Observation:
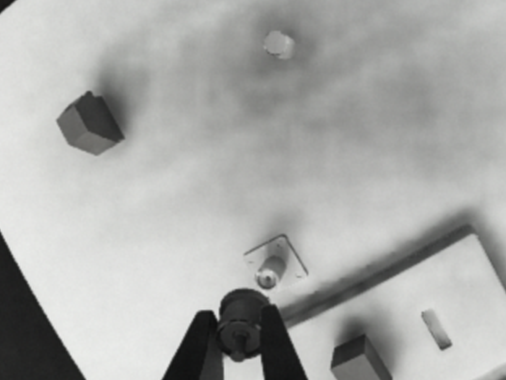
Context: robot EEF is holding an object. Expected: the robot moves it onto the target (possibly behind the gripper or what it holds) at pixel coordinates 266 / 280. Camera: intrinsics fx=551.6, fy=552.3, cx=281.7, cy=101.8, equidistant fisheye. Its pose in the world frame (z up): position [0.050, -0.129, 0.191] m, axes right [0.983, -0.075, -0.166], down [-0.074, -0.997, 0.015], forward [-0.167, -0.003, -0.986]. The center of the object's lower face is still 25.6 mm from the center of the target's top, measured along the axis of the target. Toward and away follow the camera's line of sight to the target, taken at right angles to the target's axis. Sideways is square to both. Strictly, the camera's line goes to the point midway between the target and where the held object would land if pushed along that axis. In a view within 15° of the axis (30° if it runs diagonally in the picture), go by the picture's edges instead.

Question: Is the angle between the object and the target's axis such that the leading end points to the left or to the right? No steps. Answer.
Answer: left
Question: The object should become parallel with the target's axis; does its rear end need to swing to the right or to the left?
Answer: left
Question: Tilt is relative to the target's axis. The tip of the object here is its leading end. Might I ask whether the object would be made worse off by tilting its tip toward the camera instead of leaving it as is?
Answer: Yes
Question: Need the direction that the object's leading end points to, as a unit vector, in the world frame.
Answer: [-0.11, 0.22, -0.97]
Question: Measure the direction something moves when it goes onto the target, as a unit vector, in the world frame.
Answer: [0.00, 0.00, -1.00]
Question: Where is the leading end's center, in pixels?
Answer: (246, 308)
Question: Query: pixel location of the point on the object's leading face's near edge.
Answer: (258, 290)
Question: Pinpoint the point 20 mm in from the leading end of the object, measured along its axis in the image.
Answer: (238, 352)
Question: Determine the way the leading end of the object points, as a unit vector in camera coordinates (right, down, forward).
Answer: [0.04, -0.22, 0.97]
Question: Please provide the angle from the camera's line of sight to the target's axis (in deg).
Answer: 22 deg
